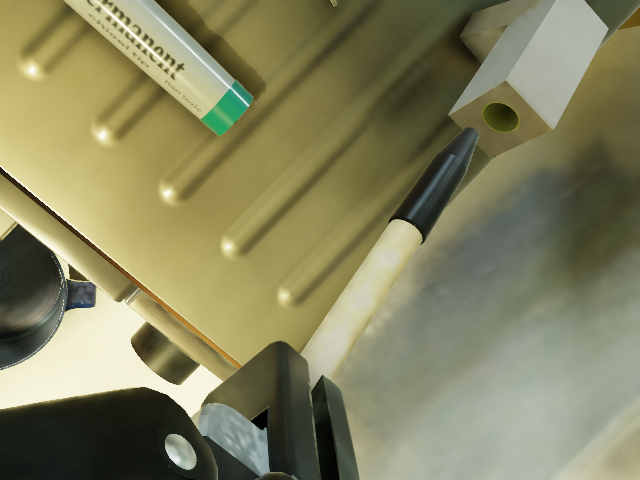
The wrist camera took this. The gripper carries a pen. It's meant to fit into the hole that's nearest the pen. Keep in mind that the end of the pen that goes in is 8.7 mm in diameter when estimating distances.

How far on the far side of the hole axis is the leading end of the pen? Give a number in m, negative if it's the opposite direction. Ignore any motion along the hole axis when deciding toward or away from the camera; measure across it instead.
-0.0072
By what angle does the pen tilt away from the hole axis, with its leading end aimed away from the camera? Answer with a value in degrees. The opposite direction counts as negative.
1.0
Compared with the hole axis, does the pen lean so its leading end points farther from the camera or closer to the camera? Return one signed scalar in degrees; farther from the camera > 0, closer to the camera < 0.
1.0
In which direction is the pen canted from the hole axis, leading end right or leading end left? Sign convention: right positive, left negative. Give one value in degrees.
0.8
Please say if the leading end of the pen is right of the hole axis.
No
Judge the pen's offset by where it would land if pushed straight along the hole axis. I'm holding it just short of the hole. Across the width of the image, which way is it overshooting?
To the left.
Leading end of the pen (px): (471, 132)
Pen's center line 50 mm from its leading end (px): (368, 288)
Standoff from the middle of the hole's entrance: 0.0159 m
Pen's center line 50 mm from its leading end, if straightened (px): (370, 291)
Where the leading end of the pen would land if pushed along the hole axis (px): (497, 91)
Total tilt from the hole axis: 1.3 degrees
